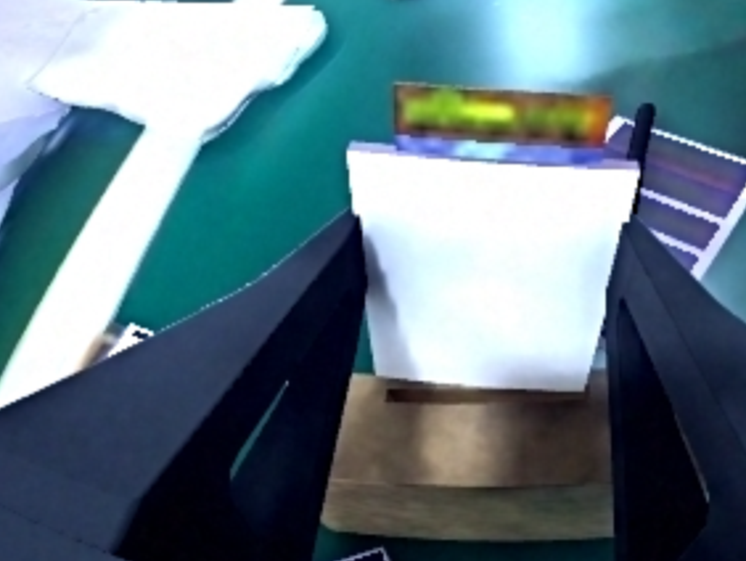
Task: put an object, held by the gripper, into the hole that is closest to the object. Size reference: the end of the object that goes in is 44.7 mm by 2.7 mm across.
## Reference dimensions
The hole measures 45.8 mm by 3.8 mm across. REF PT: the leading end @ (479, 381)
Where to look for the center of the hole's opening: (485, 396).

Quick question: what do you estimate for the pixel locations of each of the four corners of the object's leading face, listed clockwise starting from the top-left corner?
(377, 366), (582, 382), (583, 392), (375, 375)

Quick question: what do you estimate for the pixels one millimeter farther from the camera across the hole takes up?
3.8

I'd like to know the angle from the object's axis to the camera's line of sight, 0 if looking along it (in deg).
31.5

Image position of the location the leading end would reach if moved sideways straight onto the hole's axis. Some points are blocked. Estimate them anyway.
(480, 383)

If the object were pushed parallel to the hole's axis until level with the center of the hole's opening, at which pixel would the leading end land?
(484, 395)

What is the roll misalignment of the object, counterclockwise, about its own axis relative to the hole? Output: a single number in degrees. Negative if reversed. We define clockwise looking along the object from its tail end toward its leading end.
-0.2

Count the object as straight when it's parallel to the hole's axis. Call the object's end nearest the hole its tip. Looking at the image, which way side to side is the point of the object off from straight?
Left

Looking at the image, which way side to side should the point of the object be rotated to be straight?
Right

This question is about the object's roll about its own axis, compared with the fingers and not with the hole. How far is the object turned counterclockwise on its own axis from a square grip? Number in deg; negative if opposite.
-0.1
